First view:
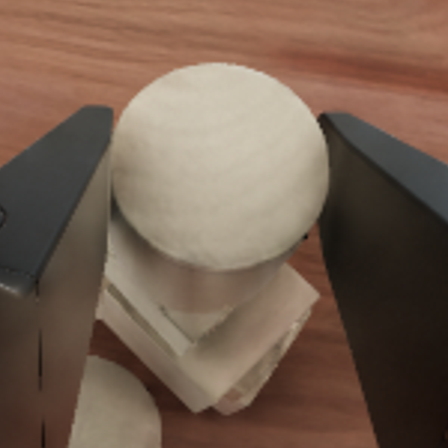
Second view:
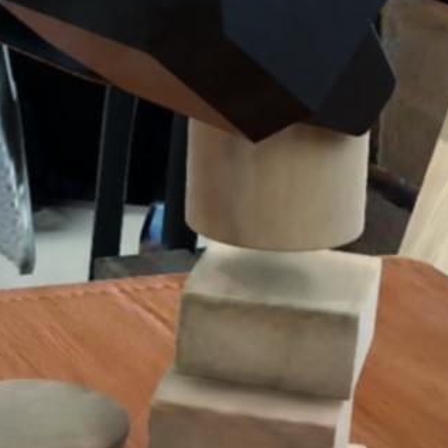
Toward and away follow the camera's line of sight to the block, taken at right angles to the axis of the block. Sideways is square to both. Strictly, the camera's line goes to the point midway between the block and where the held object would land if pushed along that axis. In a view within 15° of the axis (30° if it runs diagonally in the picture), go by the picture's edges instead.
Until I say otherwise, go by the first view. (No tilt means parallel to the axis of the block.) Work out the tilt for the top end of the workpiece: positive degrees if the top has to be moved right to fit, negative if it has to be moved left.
+2°
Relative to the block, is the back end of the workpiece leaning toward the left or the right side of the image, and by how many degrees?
Toward the left side, 2 degrees
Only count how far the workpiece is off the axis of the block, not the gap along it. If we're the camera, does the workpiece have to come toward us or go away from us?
away from us
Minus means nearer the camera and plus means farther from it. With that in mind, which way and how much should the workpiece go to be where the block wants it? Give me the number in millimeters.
+3 mm
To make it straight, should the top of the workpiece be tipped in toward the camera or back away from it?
It should be tipped 2 degrees back away from the camera.
